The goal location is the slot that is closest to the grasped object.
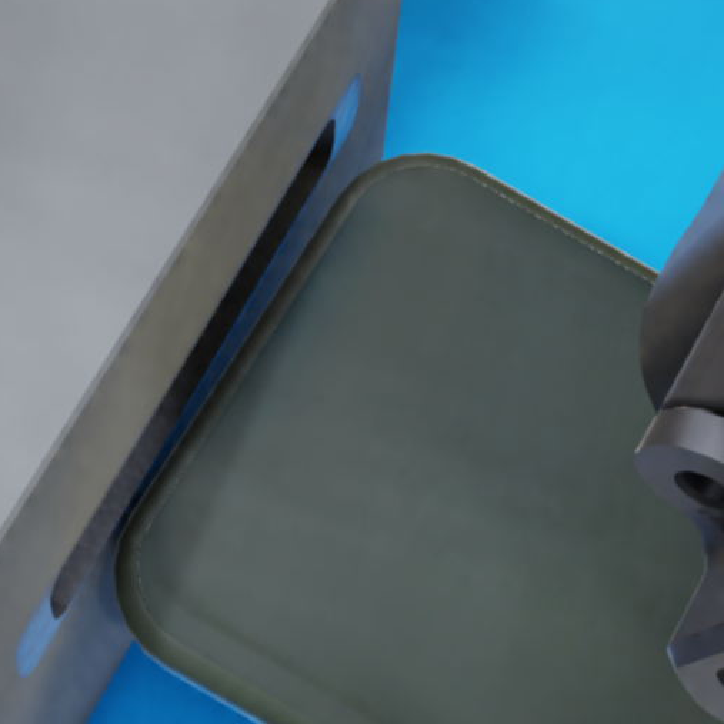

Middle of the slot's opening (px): [203, 353]
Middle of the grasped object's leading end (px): [236, 357]
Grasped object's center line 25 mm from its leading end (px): [397, 450]
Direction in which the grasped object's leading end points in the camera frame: [-0.86, -0.50, 0.00]
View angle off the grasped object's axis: 80°
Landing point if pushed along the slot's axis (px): [212, 346]
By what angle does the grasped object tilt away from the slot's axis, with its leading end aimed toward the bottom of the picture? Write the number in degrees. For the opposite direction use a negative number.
-7
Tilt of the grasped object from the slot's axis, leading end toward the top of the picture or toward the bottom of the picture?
Up
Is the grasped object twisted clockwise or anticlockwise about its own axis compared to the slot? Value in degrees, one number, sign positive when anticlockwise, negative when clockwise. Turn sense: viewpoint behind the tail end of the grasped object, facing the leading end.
10
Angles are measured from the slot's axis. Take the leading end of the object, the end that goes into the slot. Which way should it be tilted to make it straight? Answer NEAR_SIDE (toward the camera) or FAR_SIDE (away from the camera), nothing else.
FAR_SIDE
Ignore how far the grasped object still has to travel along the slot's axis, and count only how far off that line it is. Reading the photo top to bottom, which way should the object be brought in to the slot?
Toward the bottom
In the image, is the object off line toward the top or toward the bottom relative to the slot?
Toward the top
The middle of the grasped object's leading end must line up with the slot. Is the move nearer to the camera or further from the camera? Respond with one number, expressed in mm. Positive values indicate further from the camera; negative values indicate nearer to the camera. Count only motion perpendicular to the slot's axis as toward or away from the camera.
-2.7
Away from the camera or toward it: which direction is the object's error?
Away from the camera.
